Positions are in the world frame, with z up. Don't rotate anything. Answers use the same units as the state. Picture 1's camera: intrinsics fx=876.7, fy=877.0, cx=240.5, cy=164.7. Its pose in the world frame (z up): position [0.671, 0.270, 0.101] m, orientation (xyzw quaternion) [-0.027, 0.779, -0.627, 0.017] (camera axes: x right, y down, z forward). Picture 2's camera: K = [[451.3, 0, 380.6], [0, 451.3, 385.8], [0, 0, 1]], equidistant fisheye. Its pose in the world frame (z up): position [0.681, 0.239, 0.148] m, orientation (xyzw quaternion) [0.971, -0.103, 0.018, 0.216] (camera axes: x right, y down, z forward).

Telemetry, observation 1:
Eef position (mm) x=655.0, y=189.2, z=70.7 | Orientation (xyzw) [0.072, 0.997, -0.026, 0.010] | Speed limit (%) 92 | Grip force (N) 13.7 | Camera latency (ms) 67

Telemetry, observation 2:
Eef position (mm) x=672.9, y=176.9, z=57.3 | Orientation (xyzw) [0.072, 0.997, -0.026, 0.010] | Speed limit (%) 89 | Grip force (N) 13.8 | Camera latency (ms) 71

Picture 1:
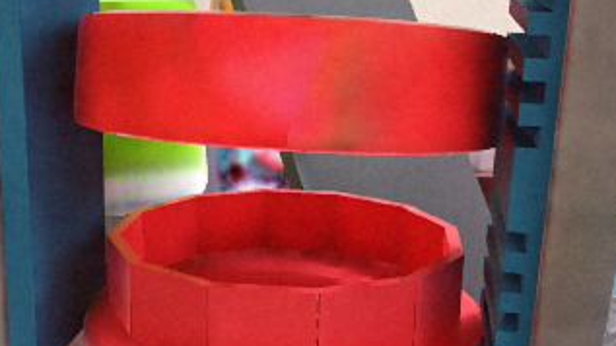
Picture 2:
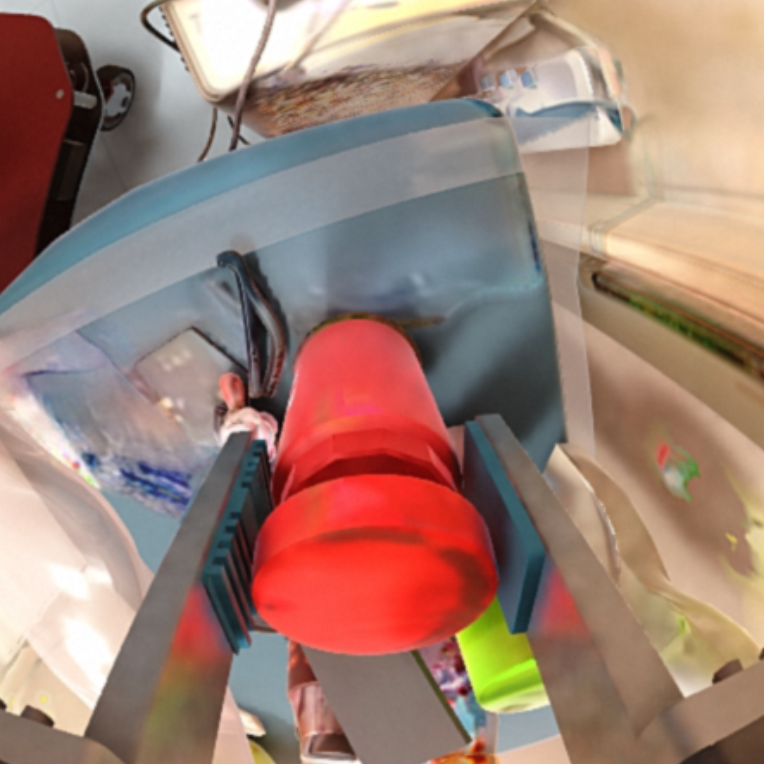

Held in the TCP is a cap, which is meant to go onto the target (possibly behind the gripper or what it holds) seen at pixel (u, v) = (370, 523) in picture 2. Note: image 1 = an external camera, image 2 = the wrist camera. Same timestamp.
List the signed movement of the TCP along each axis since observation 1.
x=17.9, y=-12.3, z=-13.4
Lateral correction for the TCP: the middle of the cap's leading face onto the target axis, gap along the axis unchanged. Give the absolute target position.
x=672.8, y=175.2, z=57.3
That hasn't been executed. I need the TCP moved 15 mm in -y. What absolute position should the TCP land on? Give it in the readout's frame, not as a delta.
x=672.9, y=161.9, z=57.3
